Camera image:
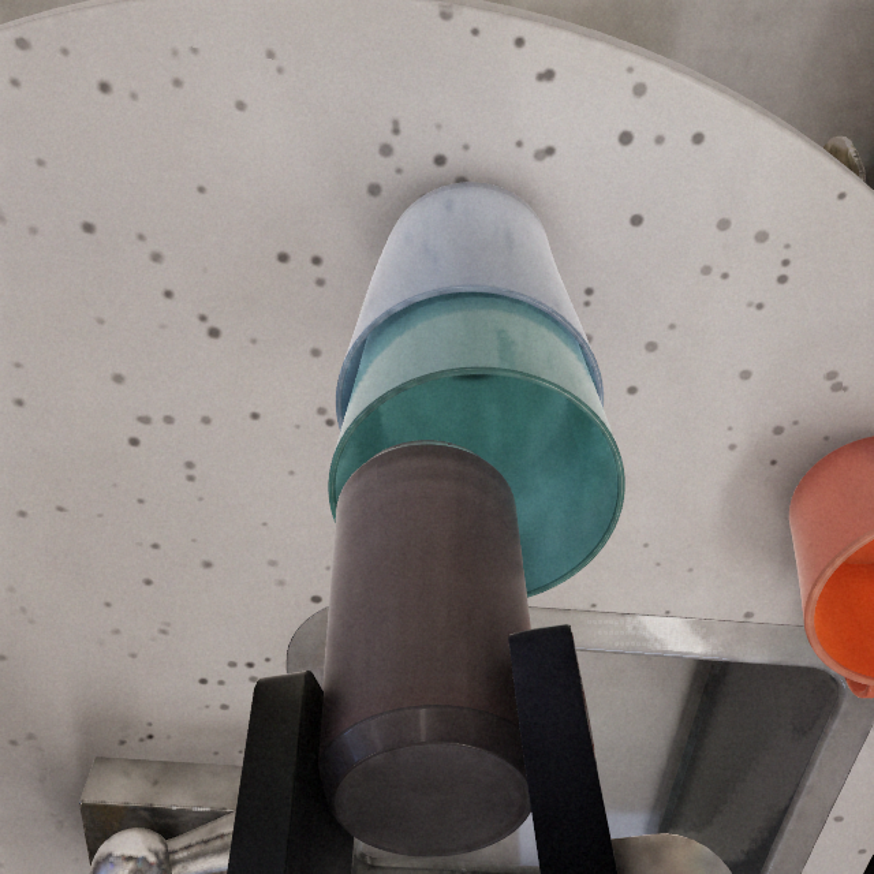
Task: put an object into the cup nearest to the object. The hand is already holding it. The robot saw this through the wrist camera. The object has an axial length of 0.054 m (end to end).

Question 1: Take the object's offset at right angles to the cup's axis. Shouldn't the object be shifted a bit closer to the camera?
No
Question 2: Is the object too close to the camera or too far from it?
Too close
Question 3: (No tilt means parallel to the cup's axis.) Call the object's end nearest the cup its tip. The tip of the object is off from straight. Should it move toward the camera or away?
away
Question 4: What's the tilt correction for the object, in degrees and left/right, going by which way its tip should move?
2° right
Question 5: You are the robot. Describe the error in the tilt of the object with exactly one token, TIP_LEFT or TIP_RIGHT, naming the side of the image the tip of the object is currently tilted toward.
TIP_LEFT
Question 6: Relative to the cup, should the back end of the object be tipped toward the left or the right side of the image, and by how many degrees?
Toward the left side, 2 degrees
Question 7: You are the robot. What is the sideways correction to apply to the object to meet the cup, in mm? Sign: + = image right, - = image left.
+8.0 mm
